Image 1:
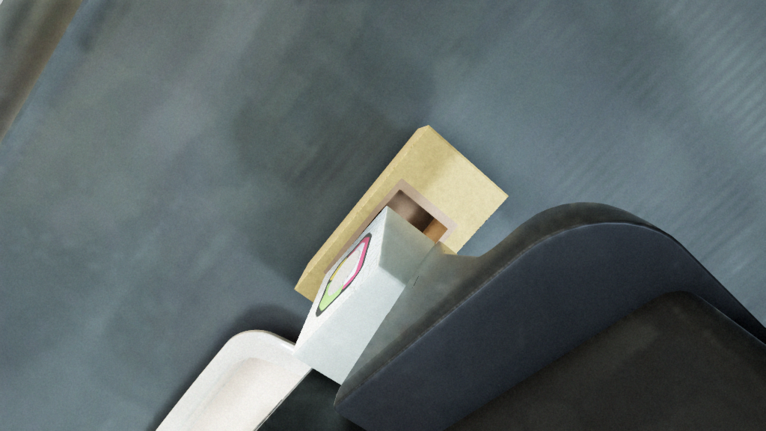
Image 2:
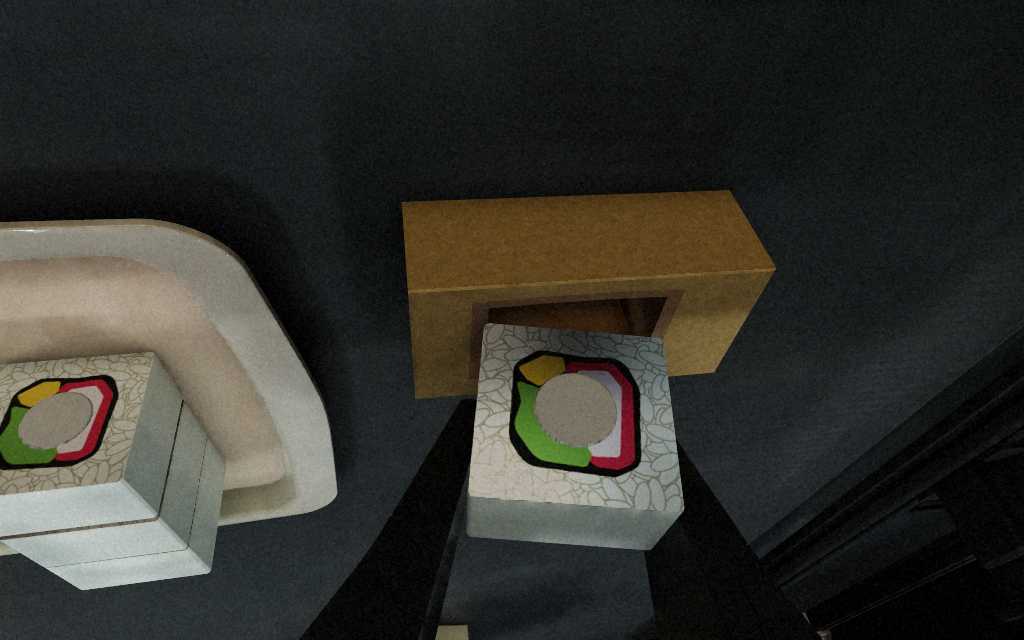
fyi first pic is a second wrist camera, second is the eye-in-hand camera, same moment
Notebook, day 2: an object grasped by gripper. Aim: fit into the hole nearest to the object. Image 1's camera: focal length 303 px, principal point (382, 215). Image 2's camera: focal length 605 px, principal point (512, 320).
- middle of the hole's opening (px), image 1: (389, 249)
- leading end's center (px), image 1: (377, 258)
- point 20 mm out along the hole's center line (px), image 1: (393, 269)
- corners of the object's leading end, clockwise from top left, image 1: (387, 204), (435, 241), (369, 305), (325, 275)
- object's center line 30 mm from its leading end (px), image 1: (367, 317)
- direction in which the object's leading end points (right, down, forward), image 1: [0.07, -0.40, 0.91]
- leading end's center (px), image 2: (566, 358)
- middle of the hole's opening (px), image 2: (571, 336)
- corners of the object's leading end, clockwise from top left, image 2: (484, 322), (663, 337), (639, 390), (480, 377)
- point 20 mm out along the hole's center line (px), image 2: (592, 409)
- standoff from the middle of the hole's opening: 8.5 mm
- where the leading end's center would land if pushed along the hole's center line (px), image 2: (558, 328)
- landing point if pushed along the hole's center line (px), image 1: (377, 250)
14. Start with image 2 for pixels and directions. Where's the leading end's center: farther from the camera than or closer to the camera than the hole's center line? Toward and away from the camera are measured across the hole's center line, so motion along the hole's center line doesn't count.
closer
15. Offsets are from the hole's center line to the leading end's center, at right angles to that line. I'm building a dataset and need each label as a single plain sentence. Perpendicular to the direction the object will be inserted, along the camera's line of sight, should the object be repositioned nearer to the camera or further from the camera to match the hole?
It should be repositioned further from the camera.
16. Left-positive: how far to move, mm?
-2.4 mm
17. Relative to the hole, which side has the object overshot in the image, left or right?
Left
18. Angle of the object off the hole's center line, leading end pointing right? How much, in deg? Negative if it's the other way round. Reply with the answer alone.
12
